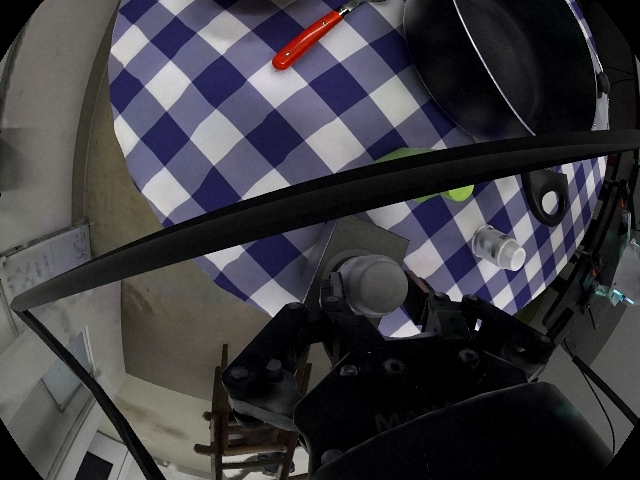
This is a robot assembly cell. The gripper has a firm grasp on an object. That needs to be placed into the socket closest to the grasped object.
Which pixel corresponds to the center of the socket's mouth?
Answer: (356, 283)
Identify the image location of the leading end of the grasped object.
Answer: (362, 284)
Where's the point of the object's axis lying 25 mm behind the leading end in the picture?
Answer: (368, 285)
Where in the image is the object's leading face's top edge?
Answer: (361, 256)
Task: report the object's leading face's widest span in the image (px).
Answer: 56
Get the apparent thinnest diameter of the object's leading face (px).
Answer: 55
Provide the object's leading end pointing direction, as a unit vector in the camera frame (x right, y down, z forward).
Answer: [0.00, 0.15, 0.99]
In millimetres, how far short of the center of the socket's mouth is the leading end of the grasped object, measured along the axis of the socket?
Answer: Hard to tell from nearly end-on: probably 7 to 30 mm. A look from the side would settle it.
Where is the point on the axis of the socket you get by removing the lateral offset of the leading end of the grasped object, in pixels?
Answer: (359, 283)
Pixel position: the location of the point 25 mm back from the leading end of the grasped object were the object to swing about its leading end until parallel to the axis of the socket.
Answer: (371, 285)
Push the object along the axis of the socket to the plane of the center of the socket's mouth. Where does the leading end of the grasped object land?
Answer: (358, 283)
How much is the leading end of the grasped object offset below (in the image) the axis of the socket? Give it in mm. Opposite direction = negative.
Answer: 1
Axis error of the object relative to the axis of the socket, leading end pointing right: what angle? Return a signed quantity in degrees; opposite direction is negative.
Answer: 5
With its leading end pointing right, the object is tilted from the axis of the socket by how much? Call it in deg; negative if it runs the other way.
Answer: 5
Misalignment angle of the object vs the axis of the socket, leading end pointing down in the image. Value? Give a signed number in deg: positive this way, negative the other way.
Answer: 1
